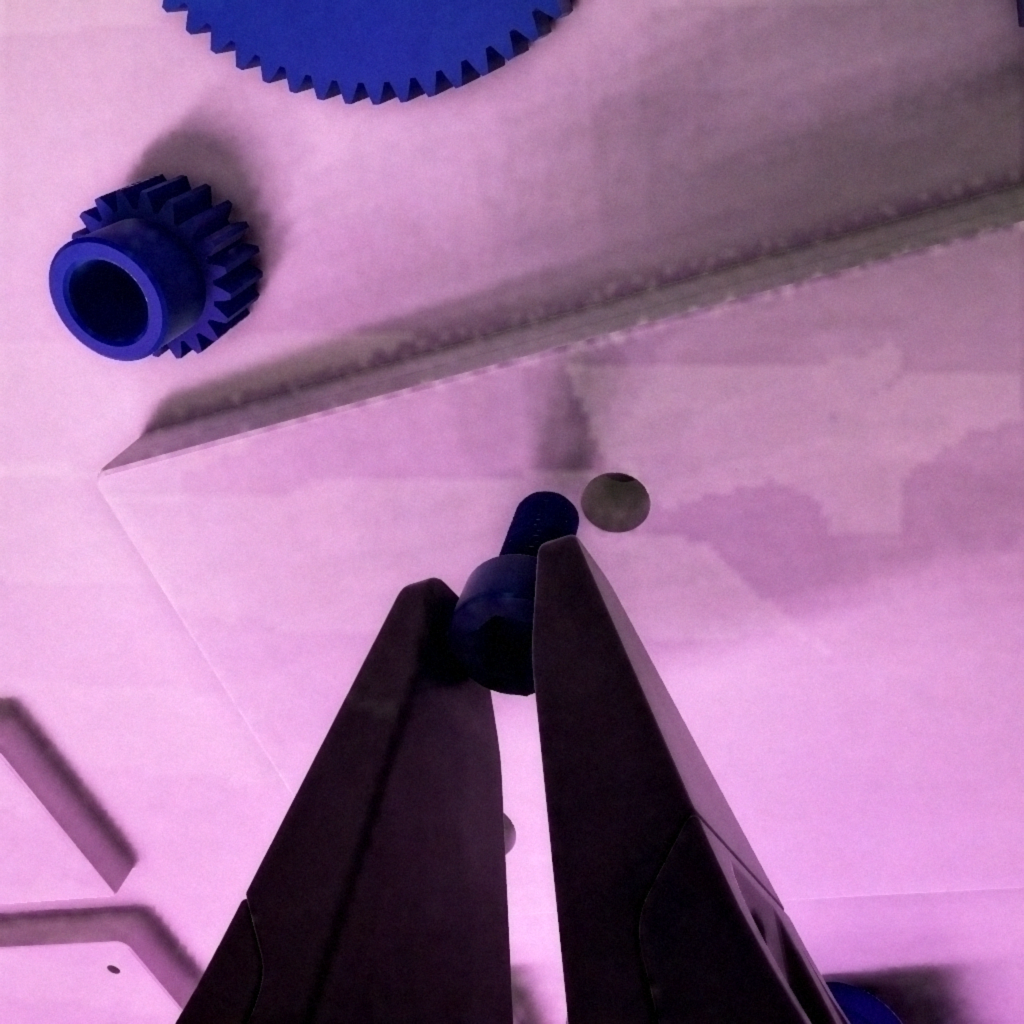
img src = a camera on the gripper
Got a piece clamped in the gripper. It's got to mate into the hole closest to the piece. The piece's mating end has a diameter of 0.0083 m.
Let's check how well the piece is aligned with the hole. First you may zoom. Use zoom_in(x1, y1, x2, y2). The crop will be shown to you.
zoom_in(360, 400, 680, 720)
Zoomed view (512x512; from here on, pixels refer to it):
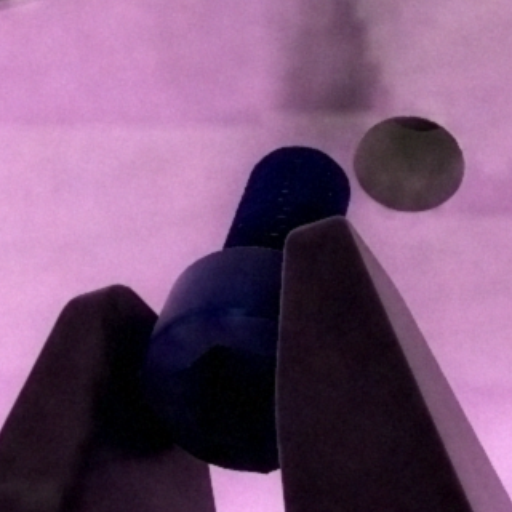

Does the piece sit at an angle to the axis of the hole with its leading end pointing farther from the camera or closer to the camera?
Farther

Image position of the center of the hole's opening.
[408, 165]

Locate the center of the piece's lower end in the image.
[300, 189]

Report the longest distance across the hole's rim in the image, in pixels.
109

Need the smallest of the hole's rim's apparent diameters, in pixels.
92

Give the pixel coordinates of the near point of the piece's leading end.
[309, 143]

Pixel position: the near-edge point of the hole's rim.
[420, 119]

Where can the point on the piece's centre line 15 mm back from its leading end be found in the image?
[268, 284]

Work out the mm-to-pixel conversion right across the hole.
12.1

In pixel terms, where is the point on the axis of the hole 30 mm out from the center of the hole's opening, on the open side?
[369, 398]

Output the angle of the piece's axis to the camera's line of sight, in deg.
29

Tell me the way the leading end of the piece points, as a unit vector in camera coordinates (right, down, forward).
[0.19, -0.45, 0.87]

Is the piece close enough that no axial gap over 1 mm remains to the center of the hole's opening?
No

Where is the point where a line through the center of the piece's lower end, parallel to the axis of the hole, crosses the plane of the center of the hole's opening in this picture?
[309, 155]

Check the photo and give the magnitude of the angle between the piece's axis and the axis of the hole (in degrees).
4
